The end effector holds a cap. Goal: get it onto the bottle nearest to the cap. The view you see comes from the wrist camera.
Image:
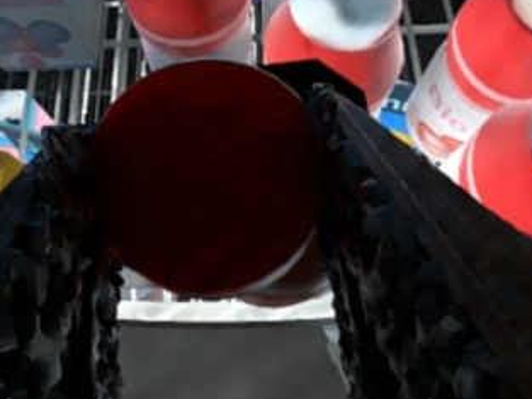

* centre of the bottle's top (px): x=297, y=126
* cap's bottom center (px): x=213, y=192
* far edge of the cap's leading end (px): x=217, y=91
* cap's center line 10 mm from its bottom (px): x=207, y=179
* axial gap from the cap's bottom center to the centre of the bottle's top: 4 mm
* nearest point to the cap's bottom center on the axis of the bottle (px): x=299, y=117
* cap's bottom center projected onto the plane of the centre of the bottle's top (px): x=214, y=198
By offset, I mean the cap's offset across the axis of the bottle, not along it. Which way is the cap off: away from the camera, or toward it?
toward
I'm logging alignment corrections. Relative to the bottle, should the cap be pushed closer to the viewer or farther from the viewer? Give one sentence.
It should be pushed farther from the viewer.
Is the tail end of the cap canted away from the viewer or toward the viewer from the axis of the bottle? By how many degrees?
toward, 3°
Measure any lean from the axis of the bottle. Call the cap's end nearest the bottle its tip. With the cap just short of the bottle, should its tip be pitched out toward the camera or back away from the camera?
Out toward the camera
